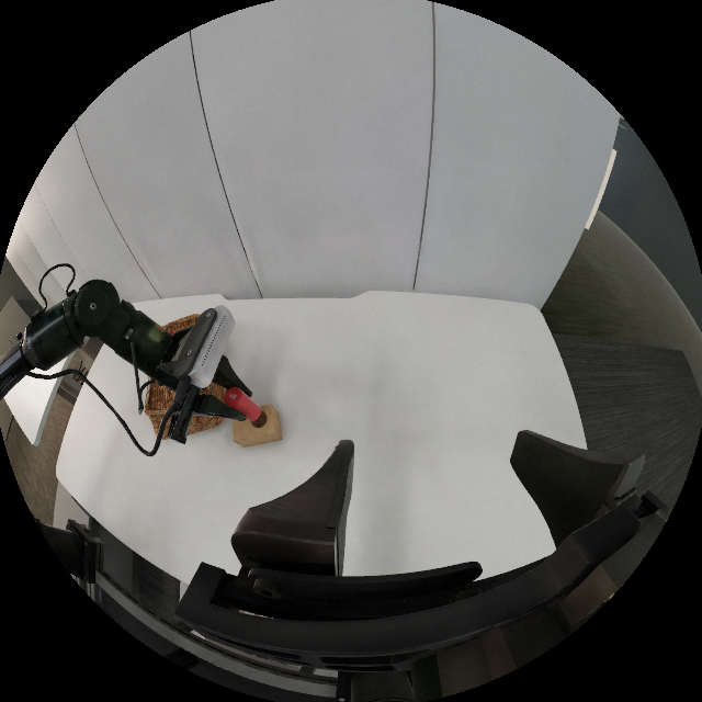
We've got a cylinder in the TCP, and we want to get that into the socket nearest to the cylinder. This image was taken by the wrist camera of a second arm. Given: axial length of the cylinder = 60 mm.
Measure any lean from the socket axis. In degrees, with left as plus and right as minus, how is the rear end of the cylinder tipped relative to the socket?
+4.7°
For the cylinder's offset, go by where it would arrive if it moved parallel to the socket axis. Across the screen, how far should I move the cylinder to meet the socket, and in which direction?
5.1 mm to the left
